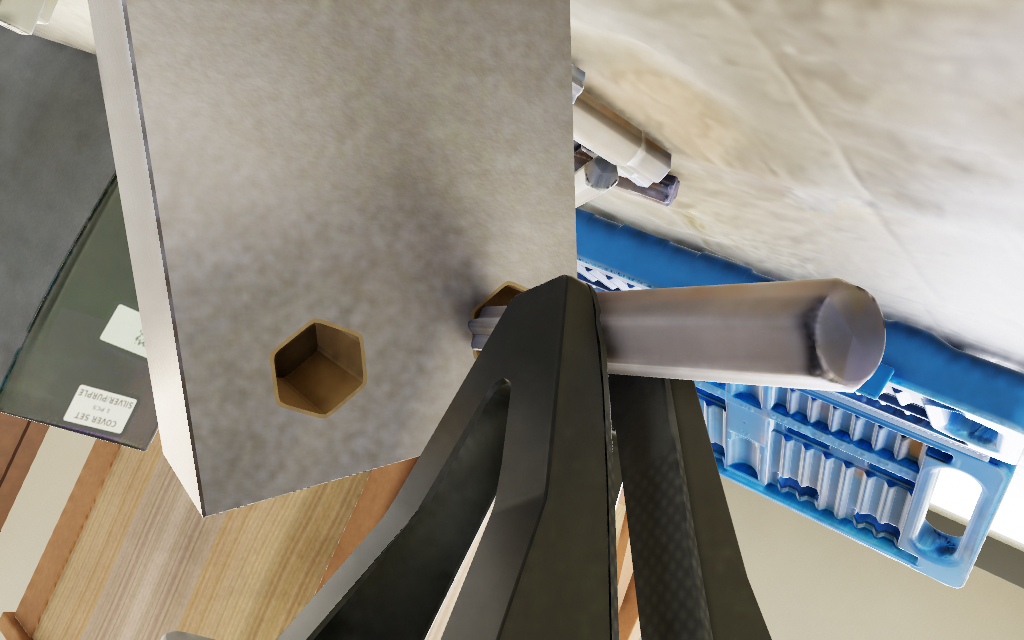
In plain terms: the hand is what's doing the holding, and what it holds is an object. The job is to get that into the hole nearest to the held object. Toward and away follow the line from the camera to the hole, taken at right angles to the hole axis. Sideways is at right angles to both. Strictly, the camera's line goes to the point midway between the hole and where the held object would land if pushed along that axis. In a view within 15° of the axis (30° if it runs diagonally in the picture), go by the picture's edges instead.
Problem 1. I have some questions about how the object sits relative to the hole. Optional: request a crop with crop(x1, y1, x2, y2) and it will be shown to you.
crop(380, 220, 610, 450)
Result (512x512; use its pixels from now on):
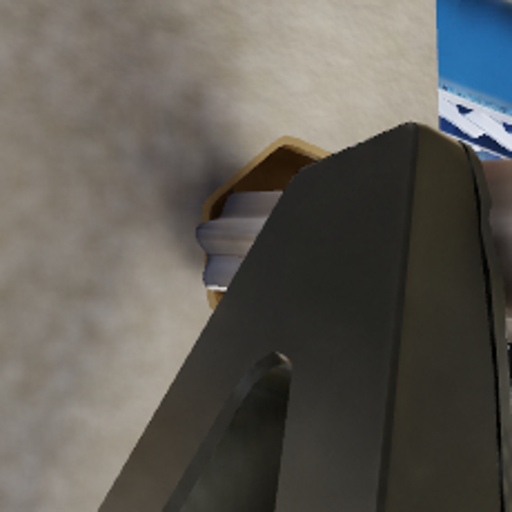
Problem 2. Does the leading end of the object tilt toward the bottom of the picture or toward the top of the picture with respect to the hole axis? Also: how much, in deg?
11° down
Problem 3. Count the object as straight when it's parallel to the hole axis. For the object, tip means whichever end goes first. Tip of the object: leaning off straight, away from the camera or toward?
Away
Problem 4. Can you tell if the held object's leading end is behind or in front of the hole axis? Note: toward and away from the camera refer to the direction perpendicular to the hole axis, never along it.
In front
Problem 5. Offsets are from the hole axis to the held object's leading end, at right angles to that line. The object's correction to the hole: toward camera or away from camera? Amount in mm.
Away from camera, 4.3 mm.
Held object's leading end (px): (239, 248)
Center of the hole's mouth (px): (289, 238)
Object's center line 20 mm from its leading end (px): (380, 250)
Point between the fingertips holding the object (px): (478, 210)
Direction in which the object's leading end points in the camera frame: [-0.48, 0.01, 0.88]
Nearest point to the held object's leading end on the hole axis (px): (296, 241)
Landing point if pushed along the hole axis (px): (232, 245)
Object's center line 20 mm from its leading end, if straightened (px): (391, 319)
